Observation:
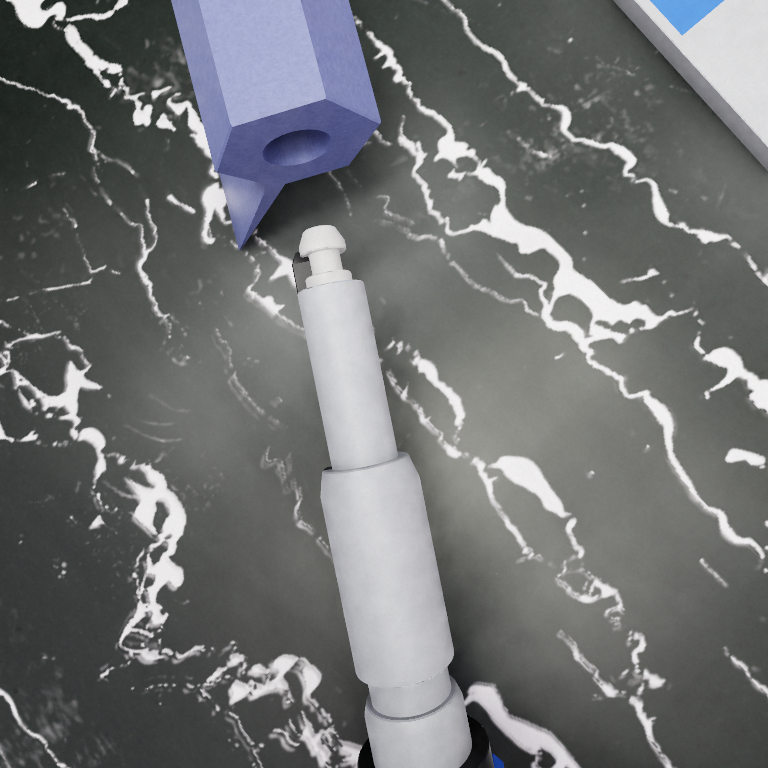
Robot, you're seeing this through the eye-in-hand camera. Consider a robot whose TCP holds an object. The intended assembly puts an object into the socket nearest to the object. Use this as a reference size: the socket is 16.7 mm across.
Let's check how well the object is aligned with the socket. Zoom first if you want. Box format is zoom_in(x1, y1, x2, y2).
zoom_in(130, 30, 590, 490)
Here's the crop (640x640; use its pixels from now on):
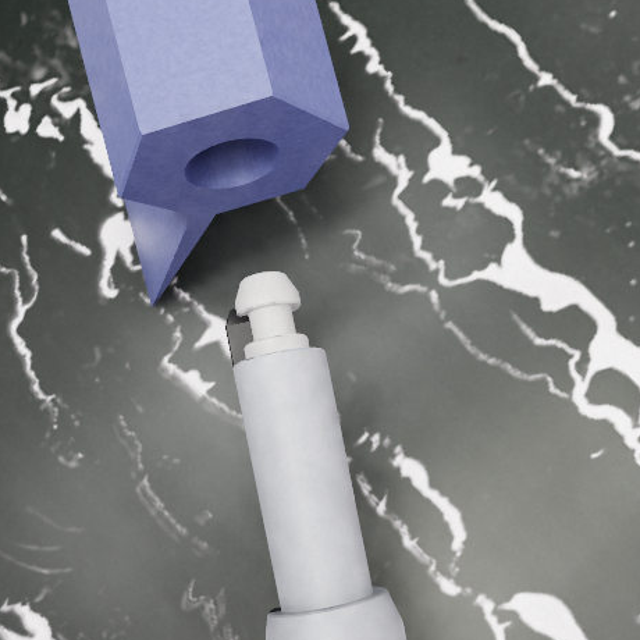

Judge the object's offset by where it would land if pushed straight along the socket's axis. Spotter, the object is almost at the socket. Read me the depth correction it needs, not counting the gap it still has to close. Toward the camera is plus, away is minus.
+1.9 mm

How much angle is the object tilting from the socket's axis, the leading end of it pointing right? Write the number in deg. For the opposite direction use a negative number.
+3

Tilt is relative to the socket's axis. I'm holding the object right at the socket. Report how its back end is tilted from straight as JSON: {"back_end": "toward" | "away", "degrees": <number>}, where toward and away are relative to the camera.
{"back_end": "away", "degrees": 3}

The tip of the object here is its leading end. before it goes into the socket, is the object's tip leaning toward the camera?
yes
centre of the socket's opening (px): (233, 164)
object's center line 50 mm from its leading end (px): (320, 566)
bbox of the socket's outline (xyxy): [184, 138, 281, 188]
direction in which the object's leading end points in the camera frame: [-0.19, -0.98, -0.02]
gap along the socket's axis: 19.3 mm
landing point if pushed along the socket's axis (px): (234, 169)
